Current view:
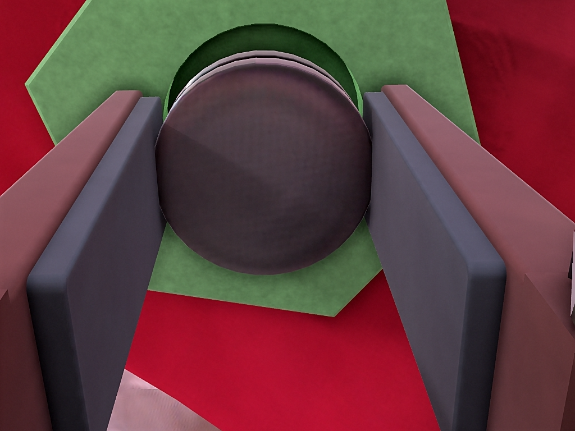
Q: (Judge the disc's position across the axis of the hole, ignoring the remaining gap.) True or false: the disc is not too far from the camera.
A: False
